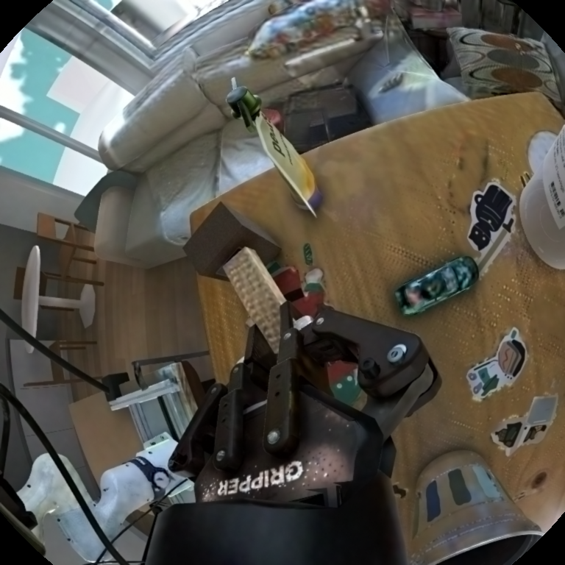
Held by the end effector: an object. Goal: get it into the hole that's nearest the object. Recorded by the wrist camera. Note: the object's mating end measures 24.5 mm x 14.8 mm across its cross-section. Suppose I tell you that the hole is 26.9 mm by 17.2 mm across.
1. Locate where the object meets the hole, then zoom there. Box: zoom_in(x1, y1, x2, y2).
zoom_in(180, 190, 320, 330)
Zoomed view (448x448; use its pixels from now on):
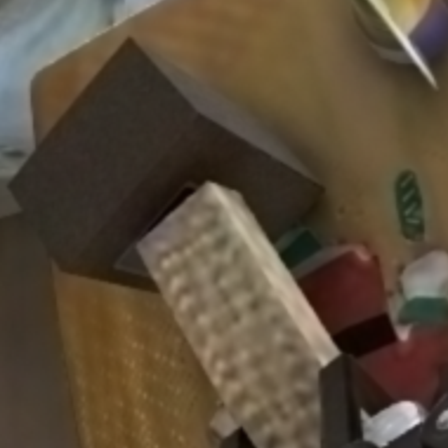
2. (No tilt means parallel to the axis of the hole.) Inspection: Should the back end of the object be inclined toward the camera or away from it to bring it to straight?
The back end should be inclined 6° toward the camera.
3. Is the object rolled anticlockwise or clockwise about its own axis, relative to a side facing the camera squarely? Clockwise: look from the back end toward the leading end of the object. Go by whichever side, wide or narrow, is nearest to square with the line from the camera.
Anticlockwise
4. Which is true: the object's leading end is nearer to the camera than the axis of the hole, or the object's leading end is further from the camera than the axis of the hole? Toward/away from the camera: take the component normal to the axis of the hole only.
Nearer
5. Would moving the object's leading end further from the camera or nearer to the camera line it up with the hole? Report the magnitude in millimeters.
12.1 mm further
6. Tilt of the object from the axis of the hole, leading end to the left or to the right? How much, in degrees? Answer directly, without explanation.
7° right
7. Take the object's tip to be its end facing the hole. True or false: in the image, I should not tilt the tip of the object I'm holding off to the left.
False
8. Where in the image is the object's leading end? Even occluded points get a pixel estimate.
(186, 217)
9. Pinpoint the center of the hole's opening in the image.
(170, 232)
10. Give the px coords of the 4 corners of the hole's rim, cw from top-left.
(186, 185), (222, 201), (156, 274), (117, 264)
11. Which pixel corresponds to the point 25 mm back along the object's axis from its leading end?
(237, 303)
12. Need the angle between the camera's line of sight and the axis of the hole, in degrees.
58
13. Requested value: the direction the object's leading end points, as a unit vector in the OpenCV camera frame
[-0.52, -0.81, 0.27]
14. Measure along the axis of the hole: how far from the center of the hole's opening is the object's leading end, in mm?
7.1 mm
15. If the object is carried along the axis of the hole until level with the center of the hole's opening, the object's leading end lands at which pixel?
(171, 198)
